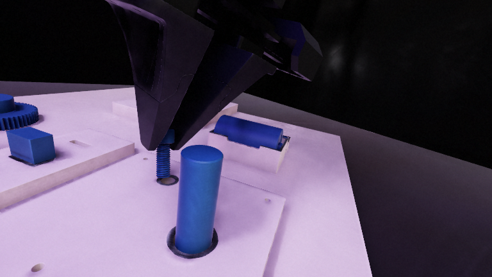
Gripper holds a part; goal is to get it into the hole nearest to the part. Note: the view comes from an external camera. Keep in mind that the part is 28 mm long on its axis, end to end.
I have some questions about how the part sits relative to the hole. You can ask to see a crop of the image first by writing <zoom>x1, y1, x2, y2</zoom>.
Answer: <zoom>120, 120, 220, 220</zoom>
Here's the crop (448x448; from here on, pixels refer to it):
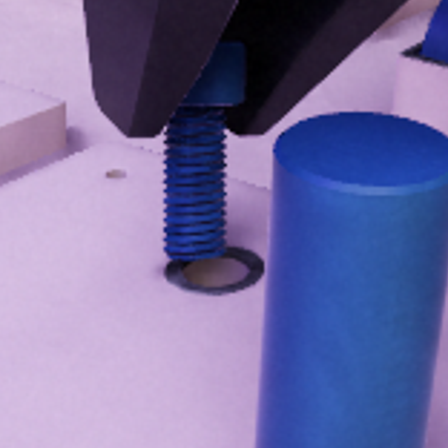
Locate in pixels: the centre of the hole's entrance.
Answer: (215, 269)
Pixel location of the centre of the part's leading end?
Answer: (194, 253)
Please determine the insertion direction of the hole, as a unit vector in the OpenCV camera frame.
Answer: [-0.16, 0.93, 0.33]
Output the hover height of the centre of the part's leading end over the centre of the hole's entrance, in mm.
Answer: 3 mm
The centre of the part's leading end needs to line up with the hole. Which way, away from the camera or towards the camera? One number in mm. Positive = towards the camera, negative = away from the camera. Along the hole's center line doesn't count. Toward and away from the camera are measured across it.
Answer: -1
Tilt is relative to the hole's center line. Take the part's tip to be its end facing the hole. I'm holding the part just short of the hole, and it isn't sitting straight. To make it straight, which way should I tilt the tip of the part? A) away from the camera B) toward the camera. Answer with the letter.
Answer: A
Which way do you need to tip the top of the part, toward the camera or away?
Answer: toward
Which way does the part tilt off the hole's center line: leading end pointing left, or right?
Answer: Right
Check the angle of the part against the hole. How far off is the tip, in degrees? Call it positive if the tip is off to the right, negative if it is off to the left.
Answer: +2°
